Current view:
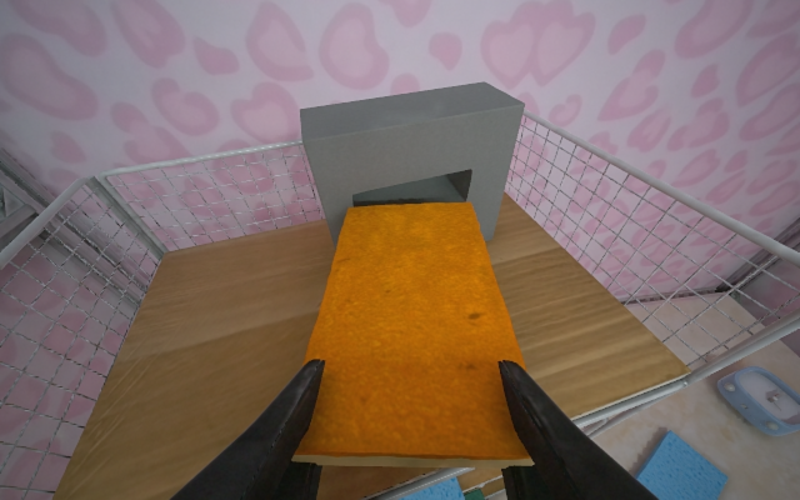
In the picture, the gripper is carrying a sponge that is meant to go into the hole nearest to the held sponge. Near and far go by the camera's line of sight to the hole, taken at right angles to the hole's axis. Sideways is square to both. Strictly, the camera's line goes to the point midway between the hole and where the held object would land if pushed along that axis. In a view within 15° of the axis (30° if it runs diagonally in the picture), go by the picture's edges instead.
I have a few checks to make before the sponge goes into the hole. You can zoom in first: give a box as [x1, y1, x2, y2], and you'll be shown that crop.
[210, 60, 650, 500]
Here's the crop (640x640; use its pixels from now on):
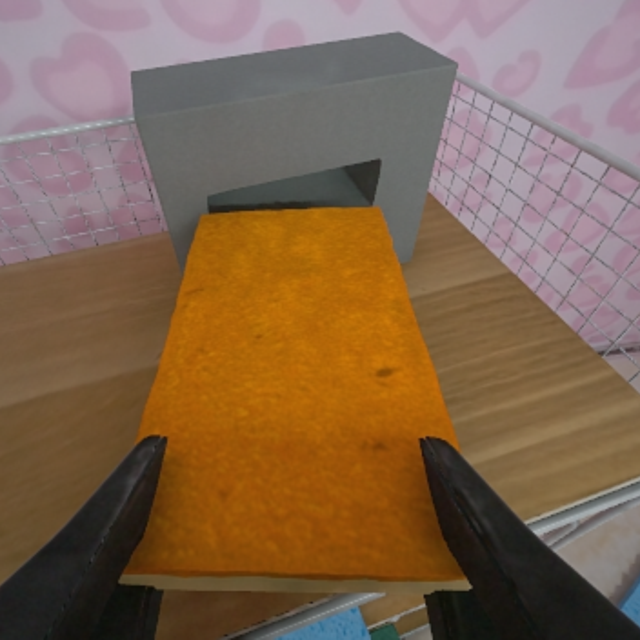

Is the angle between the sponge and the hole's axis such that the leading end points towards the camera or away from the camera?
Away

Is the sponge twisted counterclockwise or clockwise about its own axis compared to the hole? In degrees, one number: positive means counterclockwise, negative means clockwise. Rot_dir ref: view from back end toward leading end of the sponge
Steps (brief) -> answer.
Across its leading end, its midline runs from (204, 229) to (376, 224)
Matched to the hole, that would run from (204, 230) to (376, 223)
So it's rolled about 1° clockwise
Answer: -1

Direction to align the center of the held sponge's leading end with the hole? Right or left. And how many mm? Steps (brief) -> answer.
Leading end at (289, 226), hole at (297, 201)
Gap along the axis ≈ 11.9 mm
Pushed straight in, it lands at (280, 209)
Its miss has a component of 18.5 px left
Scale that way ≈ 2.47 px/mm
Offset = 18.5 / 2.47 = 7.5 mm
Answer: Right, 7.5 mm
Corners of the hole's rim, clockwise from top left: (204, 193), (381, 158), (375, 206), (214, 241)
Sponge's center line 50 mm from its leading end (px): (290, 323)
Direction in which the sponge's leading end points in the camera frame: [0.02, -0.66, 0.75]
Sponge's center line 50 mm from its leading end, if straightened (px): (337, 323)
